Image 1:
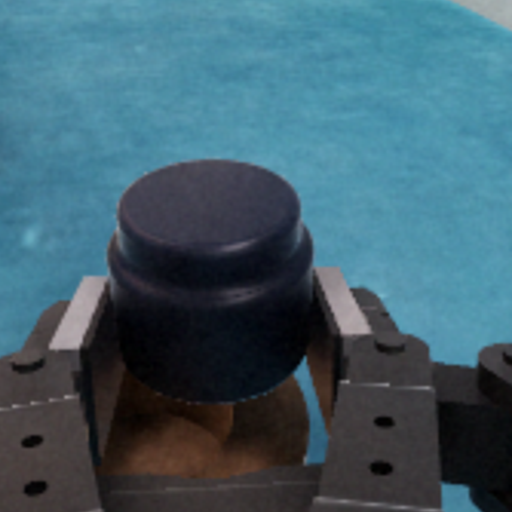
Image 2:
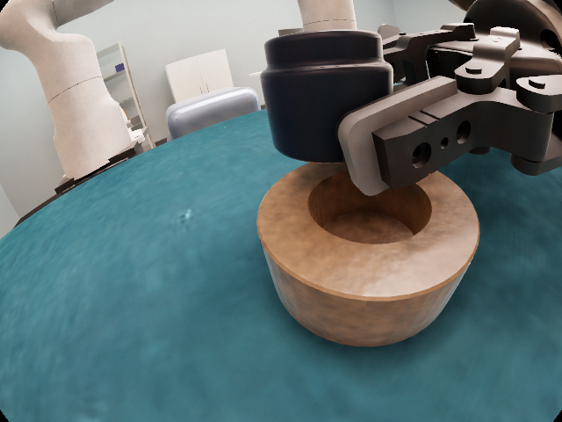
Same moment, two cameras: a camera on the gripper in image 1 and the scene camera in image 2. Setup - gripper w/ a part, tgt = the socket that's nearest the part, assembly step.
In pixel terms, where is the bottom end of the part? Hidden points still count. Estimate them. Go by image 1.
(214, 339)
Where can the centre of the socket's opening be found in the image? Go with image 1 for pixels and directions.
(138, 414)
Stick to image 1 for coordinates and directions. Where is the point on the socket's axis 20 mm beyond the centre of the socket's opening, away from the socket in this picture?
(132, 343)
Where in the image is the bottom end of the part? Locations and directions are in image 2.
(331, 139)
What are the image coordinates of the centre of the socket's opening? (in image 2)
(370, 198)
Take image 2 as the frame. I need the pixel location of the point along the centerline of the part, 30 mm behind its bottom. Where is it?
(323, 49)
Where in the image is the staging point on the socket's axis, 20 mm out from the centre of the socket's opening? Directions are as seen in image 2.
(371, 139)
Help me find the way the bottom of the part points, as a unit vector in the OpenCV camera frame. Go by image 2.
[0.15, 0.78, 0.60]
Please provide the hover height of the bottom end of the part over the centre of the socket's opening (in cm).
1.59 cm
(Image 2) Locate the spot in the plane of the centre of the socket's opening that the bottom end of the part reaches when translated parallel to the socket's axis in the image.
(334, 179)
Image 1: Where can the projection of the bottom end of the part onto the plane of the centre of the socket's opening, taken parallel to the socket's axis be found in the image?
(215, 394)
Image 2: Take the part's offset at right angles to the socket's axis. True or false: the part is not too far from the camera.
False
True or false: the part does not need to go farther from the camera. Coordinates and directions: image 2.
True
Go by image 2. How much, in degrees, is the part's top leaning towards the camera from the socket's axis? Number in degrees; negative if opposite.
1
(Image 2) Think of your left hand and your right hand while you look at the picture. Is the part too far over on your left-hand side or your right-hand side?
It's too far over on the left-hand side.
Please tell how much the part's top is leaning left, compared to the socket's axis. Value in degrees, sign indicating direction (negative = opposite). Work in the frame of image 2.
-1
